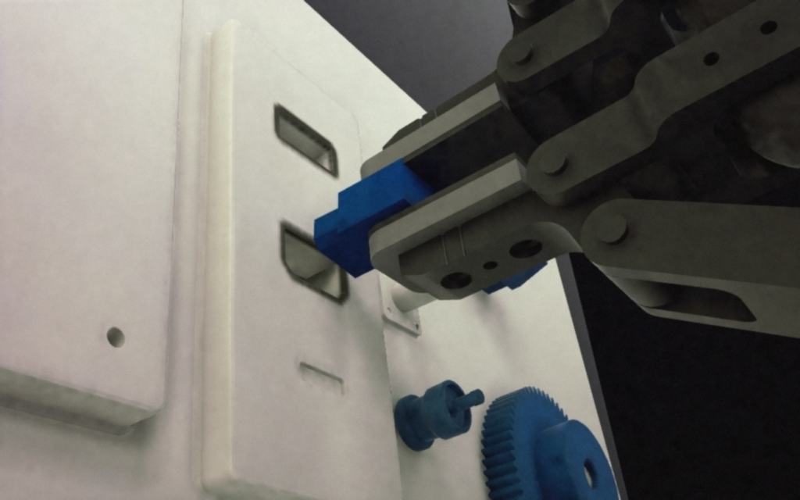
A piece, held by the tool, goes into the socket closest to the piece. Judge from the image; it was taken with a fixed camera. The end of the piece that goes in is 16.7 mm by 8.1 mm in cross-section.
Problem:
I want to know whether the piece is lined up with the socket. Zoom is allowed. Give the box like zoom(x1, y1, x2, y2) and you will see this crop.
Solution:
zoom(280, 170, 440, 330)
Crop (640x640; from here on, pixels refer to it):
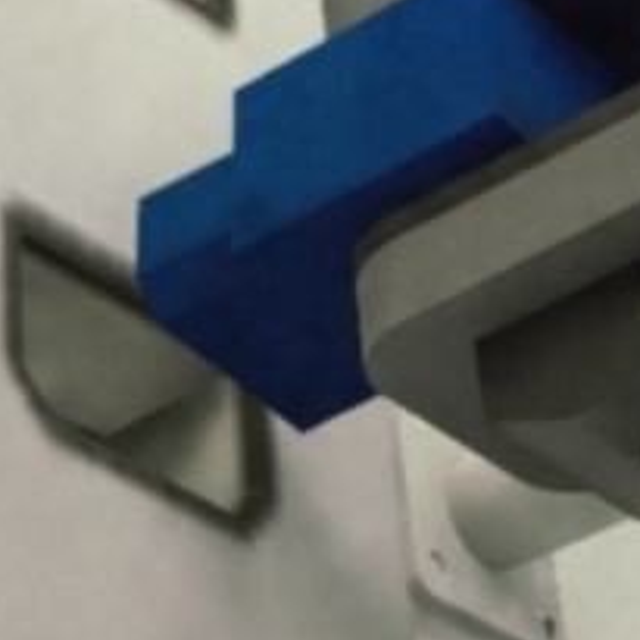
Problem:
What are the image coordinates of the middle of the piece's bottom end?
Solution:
(231, 326)
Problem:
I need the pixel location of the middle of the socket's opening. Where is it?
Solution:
(144, 381)
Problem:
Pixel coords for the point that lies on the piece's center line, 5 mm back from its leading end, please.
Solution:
(300, 291)
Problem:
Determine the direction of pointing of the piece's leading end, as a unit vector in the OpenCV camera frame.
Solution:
[-0.81, 0.40, 0.44]
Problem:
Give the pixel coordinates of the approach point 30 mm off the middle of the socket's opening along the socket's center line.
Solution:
(575, 154)
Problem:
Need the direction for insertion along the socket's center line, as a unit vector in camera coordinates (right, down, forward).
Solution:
[-0.80, 0.40, 0.44]
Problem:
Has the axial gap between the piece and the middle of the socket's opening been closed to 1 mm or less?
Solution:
no
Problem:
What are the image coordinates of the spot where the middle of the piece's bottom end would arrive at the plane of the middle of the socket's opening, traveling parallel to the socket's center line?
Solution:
(167, 360)
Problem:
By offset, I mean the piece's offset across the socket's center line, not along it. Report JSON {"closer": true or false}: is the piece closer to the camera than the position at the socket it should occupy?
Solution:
{"closer": false}
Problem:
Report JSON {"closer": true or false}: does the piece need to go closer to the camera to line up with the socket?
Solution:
{"closer": true}
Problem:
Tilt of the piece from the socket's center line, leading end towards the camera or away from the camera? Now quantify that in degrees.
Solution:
0 degrees
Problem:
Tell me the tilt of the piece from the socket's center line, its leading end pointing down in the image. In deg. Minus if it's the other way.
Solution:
-1
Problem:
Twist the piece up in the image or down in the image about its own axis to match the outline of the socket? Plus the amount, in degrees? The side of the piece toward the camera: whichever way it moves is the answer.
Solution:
8 degrees down
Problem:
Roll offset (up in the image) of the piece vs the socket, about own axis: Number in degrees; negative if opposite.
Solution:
8
